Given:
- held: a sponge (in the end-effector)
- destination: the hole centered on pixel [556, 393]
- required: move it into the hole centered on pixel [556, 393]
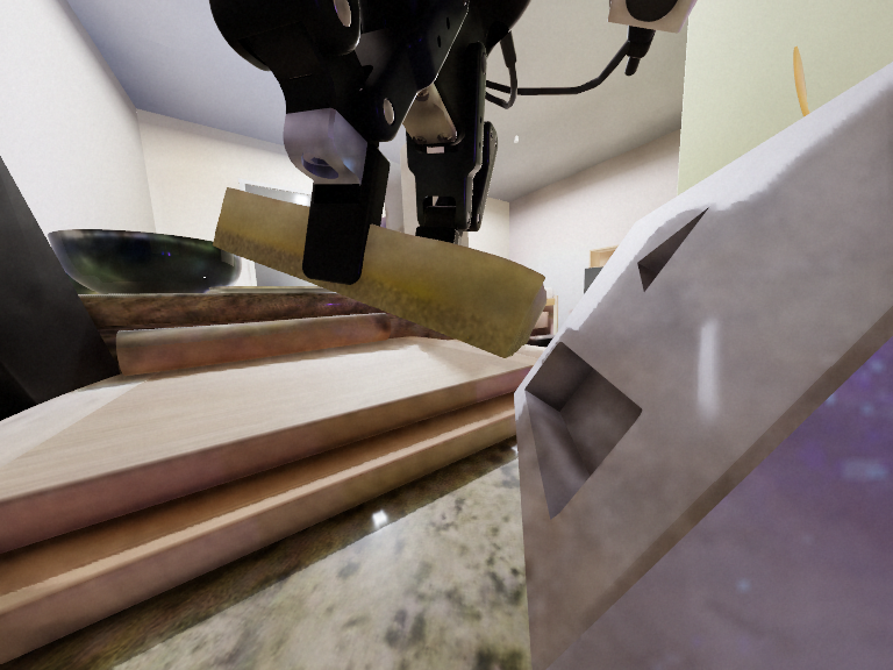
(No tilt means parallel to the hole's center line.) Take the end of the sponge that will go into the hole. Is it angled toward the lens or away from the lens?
Toward the lens
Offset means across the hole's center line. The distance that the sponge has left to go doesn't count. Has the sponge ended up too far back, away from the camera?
Yes
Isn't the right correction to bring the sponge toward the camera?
Yes
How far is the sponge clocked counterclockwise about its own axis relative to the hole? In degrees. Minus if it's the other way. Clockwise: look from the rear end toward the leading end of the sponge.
+2
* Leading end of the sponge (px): (536, 321)
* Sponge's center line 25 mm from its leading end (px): (469, 299)
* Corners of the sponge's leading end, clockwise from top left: (549, 267), (548, 299), (530, 346), (512, 365)
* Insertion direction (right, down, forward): [0.84, 0.54, -0.13]
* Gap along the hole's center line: 14.5 mm
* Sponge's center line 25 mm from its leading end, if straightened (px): (474, 283)
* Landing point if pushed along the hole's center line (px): (574, 344)
